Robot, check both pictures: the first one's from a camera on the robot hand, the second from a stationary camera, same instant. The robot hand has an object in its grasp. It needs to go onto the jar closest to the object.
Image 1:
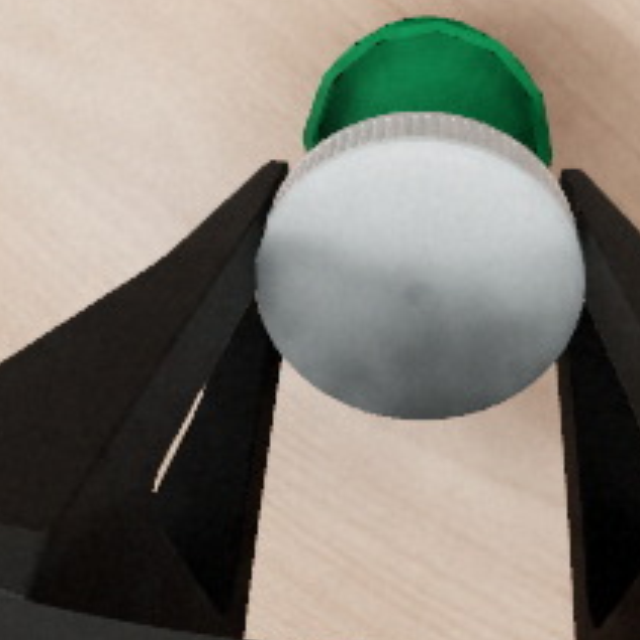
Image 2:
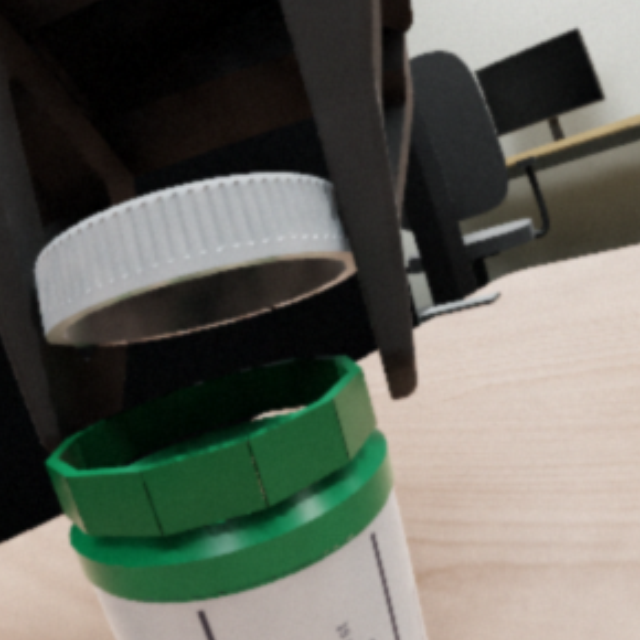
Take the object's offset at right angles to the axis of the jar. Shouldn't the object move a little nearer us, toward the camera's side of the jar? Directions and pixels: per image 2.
Yes
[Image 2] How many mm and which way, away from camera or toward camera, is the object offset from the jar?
12.8 mm away from the camera.
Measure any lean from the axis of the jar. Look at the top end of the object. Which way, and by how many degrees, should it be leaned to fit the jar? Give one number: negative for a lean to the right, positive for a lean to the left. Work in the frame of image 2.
+4°
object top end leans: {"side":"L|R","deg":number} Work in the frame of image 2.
{"side":"R","deg":4}
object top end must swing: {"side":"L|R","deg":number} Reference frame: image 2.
{"side":"L","deg":4}
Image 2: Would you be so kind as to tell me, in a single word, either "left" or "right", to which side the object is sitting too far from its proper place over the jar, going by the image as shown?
right
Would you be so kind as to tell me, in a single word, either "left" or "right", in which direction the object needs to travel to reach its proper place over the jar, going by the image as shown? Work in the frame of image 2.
left
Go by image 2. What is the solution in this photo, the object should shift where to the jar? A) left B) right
A
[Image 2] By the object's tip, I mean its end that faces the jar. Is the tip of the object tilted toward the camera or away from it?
toward
